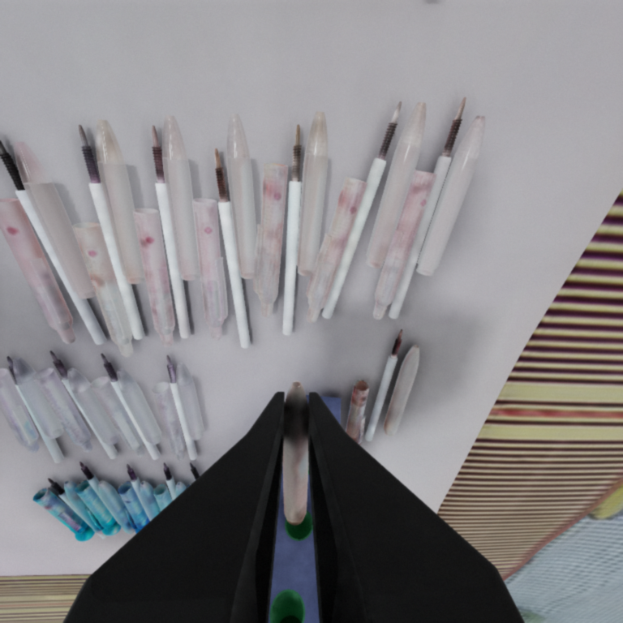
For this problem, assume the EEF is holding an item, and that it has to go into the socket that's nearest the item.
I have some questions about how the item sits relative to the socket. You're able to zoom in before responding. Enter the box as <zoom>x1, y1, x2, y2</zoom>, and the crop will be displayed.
<zoom>240, 450, 360, 570</zoom>
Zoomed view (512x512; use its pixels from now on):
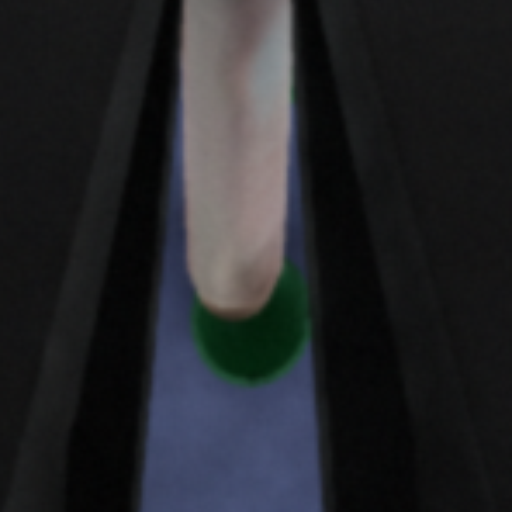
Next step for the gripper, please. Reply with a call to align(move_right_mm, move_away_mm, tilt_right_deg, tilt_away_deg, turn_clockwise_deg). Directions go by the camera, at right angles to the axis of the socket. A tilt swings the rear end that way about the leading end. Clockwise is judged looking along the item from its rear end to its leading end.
align(1.8, -3.2, -2, -2, 0)
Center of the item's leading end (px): [235, 275]
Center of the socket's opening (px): [252, 313]
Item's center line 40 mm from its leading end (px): [237, 64]
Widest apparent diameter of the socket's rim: 127 px
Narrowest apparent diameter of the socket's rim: 110 px
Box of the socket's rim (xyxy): [196, 252, 307, 379]
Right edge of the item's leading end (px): [274, 272]
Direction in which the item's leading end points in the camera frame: [-0.03, 0.87, 0.49]
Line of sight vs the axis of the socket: 23°
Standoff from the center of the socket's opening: 1.8 mm
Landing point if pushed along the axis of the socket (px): [235, 283]
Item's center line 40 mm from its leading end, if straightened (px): [226, 77]
